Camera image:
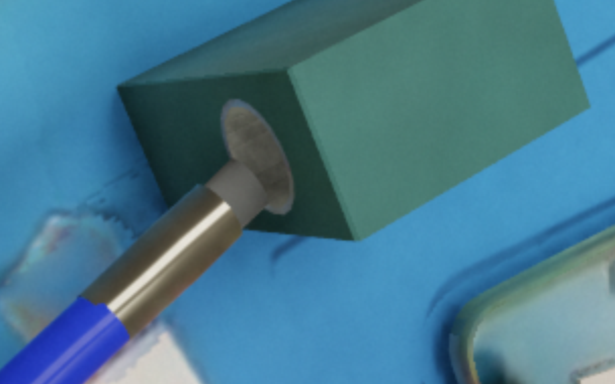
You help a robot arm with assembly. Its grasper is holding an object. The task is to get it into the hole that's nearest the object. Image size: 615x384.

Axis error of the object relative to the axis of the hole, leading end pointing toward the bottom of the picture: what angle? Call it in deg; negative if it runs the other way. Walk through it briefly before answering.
Leading end at (249, 182)
30 mm back along its center line: (89, 332)
If it were straight, that would be at (59, 284)
The difference has a component of 56.7 px toward the bottom of the picture
At about 7.87 px/mm, that's 56.7 / 7.87 = 7.2 mm
Its tail end leans asin(7.2 / 30) = 14° that way, so its leading end points toward the top of the picture
So: -14

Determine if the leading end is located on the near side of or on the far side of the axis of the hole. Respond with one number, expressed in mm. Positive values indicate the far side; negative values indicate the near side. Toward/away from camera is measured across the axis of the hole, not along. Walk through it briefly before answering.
Leading end at (249, 182), hole at (256, 157)
Gap along the axis ≈ 3.0 mm
Pushed straight in, it lands at (266, 172)
Its miss has a component of 1.7 px to the near side
Scale that way ≈ 3.19 px/mm
Offset = 1.7 / 3.19 = 0.5 mm
So: -0.5

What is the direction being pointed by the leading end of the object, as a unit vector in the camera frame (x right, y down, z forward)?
[0.69, -0.64, 0.33]

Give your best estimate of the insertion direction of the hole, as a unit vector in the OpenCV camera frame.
[0.81, -0.44, 0.39]
